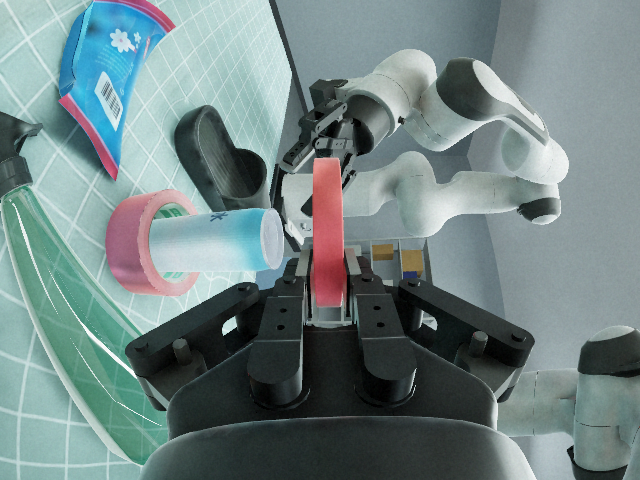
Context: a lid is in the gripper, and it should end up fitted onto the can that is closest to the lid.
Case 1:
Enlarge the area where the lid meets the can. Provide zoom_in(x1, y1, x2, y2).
zoom_in(140, 100, 370, 330)
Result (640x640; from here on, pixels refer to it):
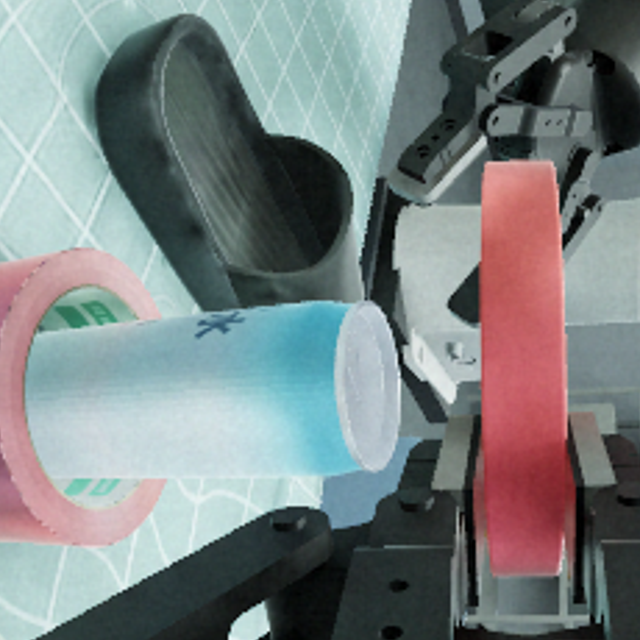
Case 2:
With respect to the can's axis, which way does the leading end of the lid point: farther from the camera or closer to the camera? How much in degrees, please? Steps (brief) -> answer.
If it were straight, the lid would be seen about 79° from end-on
It's seen about 88° from end-on
Its rear end leans 88 - 79 = 9° farther from the camera, so its leading end points closer to the camera
Final answer: closer, 9 degrees
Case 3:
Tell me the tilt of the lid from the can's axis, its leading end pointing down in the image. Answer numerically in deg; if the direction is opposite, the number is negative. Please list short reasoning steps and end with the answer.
Leading end at (491,369)
10 mm back along its center line: (533,368)
If it were straight, that would be at (533,366)
The difference has a component of 1.7 px down in the image
At about 4.27 px/mm, that's 1.7 / 4.27 = 0.4 mm
Its rear end leans asin(0.4 / 10) = 2° that way, so its leading end points up in the image
Final answer: -2
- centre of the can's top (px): (374,386)
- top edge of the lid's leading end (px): (488,168)
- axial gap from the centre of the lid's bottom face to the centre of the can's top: 40.9 mm
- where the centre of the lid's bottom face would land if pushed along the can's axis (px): (329,379)
